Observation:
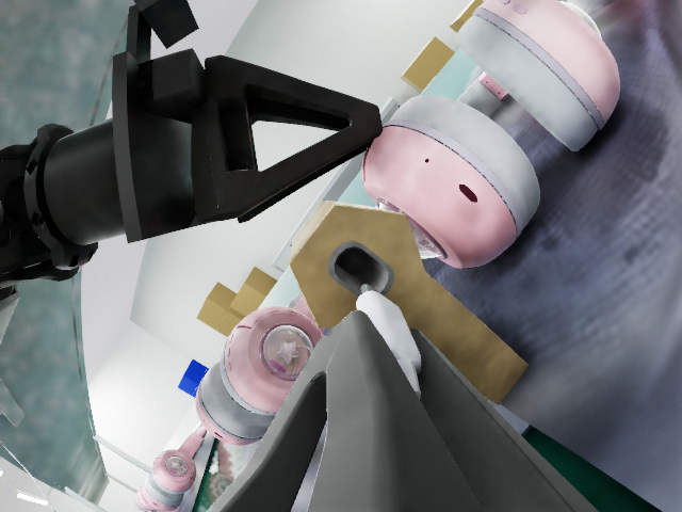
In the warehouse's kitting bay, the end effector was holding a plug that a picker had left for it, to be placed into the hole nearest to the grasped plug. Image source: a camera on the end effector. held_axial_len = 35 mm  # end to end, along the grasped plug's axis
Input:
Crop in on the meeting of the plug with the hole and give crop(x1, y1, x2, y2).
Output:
crop(280, 220, 430, 370)
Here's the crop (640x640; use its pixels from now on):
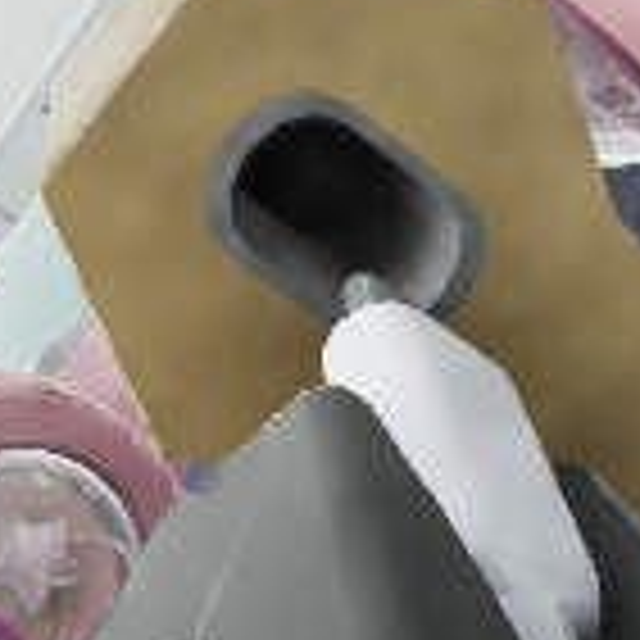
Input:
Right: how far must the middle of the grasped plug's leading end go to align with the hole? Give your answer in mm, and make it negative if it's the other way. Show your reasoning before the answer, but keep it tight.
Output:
Leading end at [399, 317], hole at [347, 224]
Gap along the axis ≈ 2.9 mm
Pushed straight in, it lands at [388, 302]
Its miss has a component of 43.2 px right
Scale that way ≈ 16.28 px/mm
Offset = 43.2 / 16.28 = 2.7 mm
Answer: -2.7
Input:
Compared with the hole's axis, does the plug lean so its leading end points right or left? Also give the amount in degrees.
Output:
Right, 3°
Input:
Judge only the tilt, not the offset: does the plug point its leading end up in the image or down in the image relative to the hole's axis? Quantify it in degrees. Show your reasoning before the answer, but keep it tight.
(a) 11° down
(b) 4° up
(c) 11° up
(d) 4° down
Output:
Leading end at [399, 317]
20 mm back along its center line: [471, 529]
If it were straight, that would be at [497, 457]
The difference has a component of 74.8 px down in the image
At about 19.57 px/mm, that's 74.8 / 19.57 = 3.8 mm
Its rear end leans asin(3.8 / 20) = 11° that way, so its leading end points up in the image
Answer: c
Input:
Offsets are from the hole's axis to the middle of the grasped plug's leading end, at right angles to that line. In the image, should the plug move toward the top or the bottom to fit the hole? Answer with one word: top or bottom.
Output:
top
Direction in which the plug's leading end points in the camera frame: [-0.08, -0.39, 0.92]
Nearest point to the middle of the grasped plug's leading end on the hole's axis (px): [356, 236]
